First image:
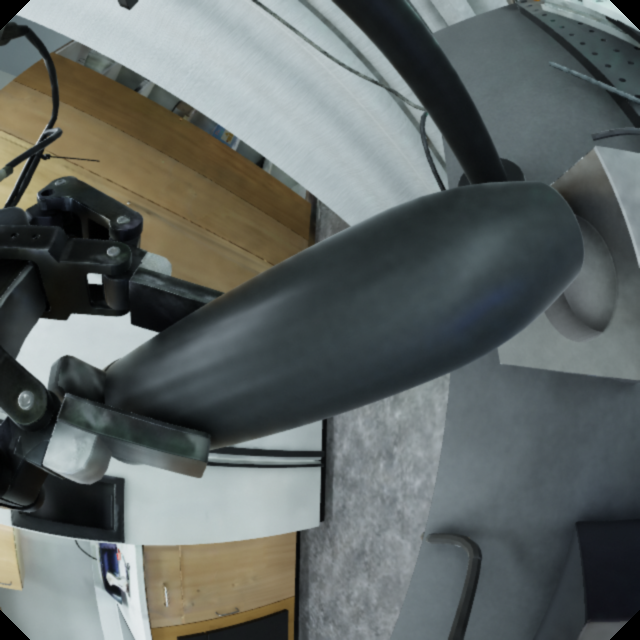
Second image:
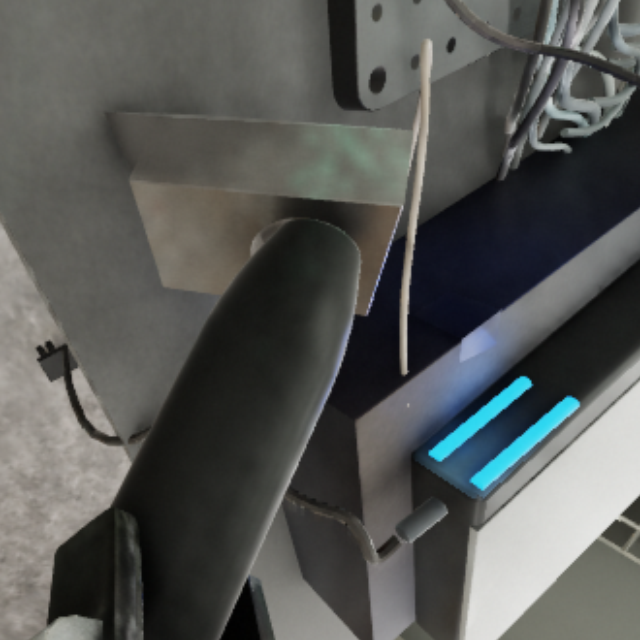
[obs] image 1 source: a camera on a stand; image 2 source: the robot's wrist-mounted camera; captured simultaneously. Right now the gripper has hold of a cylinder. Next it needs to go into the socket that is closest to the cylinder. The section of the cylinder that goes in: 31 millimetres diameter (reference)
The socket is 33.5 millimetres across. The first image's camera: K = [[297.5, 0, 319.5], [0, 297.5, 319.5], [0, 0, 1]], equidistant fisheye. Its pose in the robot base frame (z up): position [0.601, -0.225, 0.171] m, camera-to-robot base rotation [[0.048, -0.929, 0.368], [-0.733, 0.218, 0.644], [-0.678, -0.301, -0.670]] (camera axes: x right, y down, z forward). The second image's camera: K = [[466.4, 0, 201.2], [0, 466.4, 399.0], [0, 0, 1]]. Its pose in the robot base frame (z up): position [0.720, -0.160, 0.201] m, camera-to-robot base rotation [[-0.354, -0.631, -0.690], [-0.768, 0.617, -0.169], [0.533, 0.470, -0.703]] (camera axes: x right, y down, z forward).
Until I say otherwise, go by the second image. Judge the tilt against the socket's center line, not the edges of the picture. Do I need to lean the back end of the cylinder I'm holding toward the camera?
Yes.

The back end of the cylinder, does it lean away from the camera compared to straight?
Yes
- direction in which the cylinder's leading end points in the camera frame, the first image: [0.88, -0.39, -0.28]
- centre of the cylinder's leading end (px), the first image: (554, 229)
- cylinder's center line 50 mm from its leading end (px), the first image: (373, 311)
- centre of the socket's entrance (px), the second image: (302, 258)
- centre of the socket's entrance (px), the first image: (569, 278)
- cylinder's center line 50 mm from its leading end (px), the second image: (246, 399)
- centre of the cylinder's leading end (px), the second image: (319, 244)

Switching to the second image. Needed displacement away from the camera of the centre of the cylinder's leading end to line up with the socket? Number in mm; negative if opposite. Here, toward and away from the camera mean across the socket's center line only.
12

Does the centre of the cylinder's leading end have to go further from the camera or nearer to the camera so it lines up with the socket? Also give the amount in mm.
further, 12 mm
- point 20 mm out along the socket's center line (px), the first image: (512, 291)
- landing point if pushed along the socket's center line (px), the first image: (566, 227)
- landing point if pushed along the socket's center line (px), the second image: (322, 232)

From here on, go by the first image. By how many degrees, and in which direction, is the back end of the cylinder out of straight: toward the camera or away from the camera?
11.2°, away from the camera

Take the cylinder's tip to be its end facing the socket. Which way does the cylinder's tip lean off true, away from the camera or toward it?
Toward

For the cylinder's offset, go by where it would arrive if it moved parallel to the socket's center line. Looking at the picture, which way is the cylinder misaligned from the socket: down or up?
Up

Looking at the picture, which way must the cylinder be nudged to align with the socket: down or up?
Down
